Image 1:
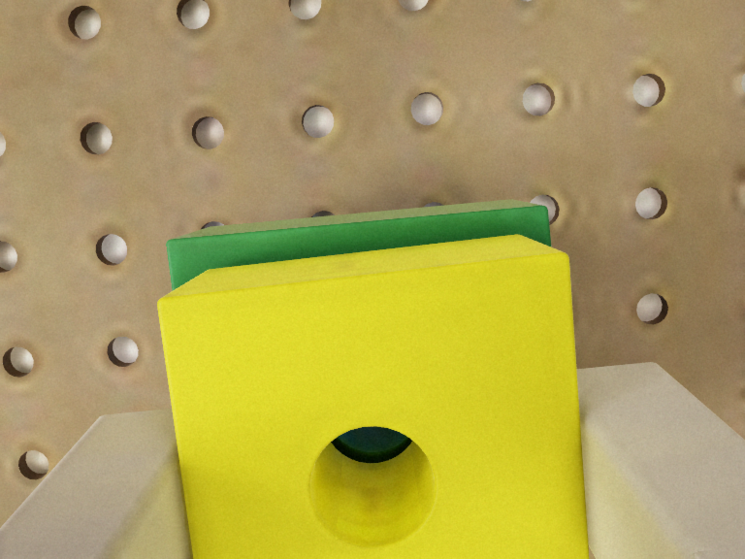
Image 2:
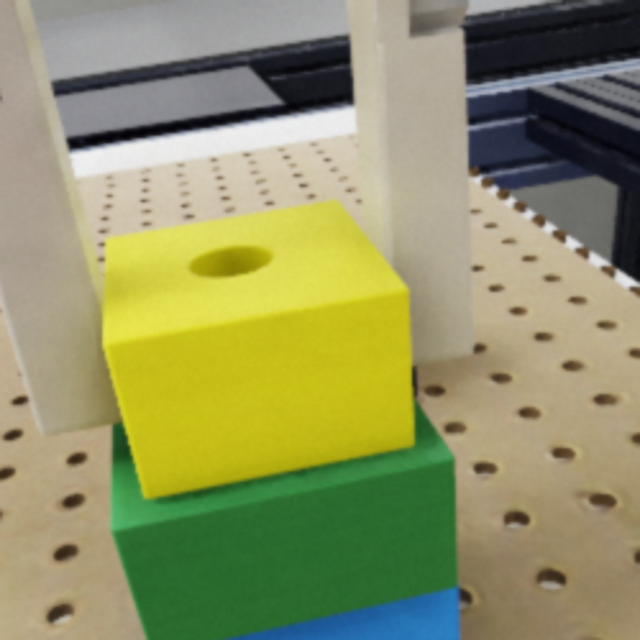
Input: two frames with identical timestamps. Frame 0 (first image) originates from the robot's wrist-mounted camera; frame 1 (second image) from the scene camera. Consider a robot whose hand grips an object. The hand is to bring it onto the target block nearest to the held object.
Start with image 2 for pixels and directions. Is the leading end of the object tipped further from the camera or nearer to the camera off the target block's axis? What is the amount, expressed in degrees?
0°

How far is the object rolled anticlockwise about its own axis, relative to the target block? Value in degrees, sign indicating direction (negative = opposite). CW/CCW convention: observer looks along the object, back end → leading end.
+1
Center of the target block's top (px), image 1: (378, 413)
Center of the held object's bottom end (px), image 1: (381, 415)
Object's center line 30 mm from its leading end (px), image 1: (385, 487)
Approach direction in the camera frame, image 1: [0.00, -0.13, 0.99]
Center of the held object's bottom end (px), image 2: (261, 402)
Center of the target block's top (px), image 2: (260, 406)
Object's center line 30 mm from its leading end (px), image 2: (239, 259)
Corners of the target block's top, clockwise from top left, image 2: (111, 367), (369, 318), (456, 458), (106, 530)
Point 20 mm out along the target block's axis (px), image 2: (244, 315)
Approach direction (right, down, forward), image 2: [0.12, 0.82, 0.56]
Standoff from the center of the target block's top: 0.09 cm
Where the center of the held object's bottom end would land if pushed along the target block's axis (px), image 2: (262, 406)
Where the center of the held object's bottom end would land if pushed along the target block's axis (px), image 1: (381, 413)

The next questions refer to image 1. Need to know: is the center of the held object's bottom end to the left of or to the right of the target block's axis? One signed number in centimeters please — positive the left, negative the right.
-0.04

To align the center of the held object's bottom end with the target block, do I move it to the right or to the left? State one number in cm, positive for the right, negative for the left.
-0.04
